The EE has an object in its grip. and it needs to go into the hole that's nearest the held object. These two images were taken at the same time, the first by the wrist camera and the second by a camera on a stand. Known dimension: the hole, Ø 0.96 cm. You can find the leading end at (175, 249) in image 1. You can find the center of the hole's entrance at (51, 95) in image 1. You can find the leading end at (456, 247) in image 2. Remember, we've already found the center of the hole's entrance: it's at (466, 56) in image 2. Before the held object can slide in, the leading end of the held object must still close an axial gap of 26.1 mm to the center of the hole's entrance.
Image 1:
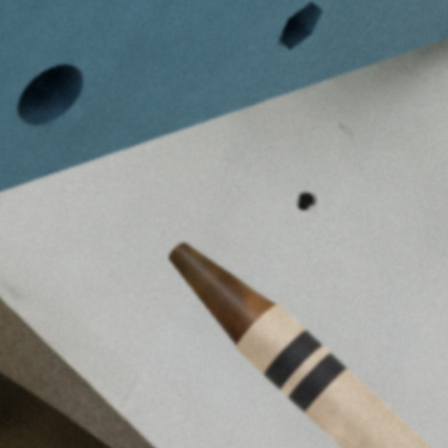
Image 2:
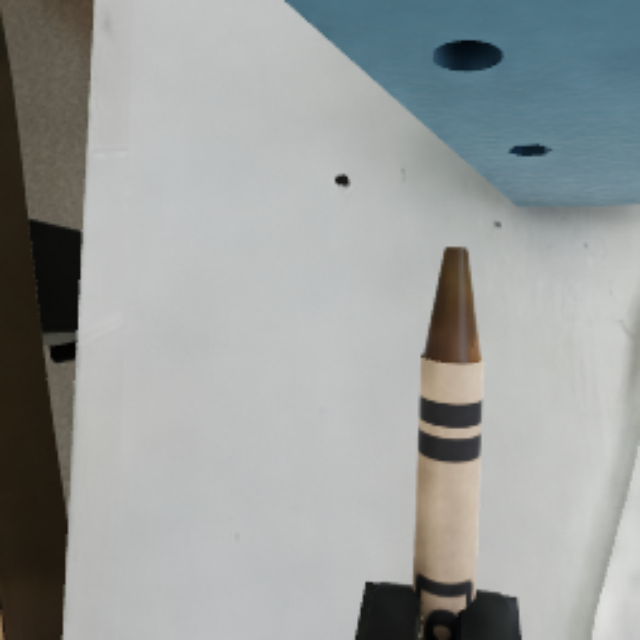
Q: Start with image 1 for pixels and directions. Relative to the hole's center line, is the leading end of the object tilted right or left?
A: left
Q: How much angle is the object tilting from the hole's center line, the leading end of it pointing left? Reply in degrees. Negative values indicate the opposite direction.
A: 4
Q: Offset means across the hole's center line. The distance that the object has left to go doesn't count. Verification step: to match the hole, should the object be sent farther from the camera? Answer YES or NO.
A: YES
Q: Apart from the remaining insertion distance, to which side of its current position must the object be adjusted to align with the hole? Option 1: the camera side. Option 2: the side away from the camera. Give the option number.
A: 2
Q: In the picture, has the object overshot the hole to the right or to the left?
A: It has overshot to the left.
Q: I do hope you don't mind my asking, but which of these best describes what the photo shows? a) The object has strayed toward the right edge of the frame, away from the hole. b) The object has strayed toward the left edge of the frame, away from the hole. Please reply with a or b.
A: b
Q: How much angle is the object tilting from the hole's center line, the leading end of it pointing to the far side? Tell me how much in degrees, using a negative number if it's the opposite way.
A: -6
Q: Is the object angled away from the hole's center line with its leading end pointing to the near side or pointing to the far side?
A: near side
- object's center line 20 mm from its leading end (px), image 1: (295, 361)
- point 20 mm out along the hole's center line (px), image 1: (156, 209)
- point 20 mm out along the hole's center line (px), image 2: (461, 202)
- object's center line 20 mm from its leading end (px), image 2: (450, 407)
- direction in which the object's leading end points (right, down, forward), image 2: [0.04, -1.00, 0.01]
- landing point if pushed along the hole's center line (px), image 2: (463, 49)
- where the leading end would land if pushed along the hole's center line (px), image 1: (36, 98)
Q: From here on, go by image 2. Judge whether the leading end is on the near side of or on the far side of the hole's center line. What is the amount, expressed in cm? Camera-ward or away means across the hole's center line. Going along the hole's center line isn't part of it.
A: 0.22 cm to the near side
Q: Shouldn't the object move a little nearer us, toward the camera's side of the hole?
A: No
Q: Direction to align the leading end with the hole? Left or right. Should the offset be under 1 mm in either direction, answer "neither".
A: neither
